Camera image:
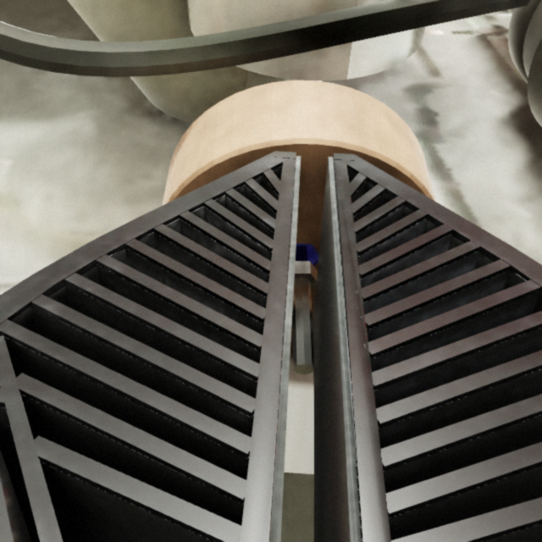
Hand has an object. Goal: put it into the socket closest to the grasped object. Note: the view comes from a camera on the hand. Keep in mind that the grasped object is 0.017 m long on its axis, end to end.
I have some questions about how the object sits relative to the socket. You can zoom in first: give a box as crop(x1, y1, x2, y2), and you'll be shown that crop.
crop(220, 210, 410, 400)
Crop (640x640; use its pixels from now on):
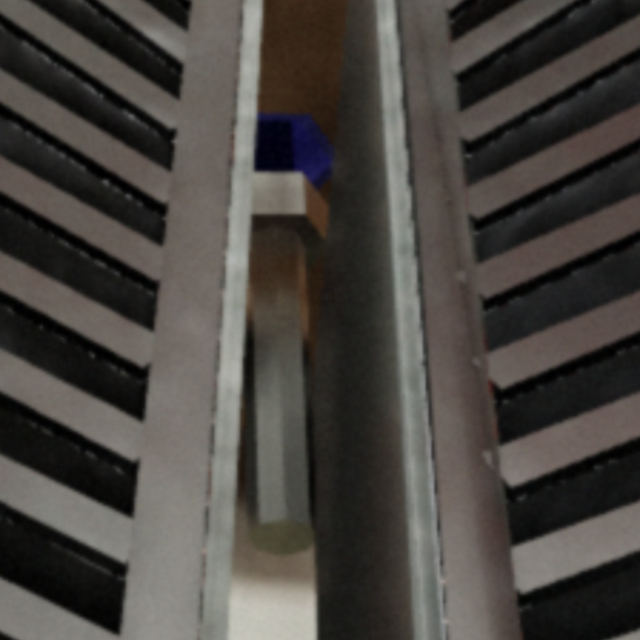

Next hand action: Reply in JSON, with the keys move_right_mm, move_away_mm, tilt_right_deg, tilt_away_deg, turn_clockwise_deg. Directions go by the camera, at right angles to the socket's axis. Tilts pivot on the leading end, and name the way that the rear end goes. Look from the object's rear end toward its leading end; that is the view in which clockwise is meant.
{"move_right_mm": -0.2, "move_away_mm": 0.0, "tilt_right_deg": 0, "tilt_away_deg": -1, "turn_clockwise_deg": 0}
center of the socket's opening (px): (264, 160)
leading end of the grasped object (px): (271, 205)
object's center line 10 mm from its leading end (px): (277, 390)
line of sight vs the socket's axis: 47.5 deg
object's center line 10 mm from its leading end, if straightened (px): (277, 387)
